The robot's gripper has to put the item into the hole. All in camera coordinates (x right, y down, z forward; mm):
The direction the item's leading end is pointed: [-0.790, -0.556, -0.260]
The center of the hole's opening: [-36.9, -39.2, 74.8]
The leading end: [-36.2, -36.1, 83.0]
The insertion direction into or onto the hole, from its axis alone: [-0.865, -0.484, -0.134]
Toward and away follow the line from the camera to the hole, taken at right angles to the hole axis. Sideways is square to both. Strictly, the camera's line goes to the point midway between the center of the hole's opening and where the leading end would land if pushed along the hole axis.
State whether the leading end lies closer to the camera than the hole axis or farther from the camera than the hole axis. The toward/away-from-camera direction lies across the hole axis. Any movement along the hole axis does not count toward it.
Farther

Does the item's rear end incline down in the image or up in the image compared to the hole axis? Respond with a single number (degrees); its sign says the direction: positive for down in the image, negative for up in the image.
7

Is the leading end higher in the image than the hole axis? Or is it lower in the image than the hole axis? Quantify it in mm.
3.7 mm lower

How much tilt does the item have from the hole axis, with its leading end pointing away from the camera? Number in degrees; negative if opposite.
-6
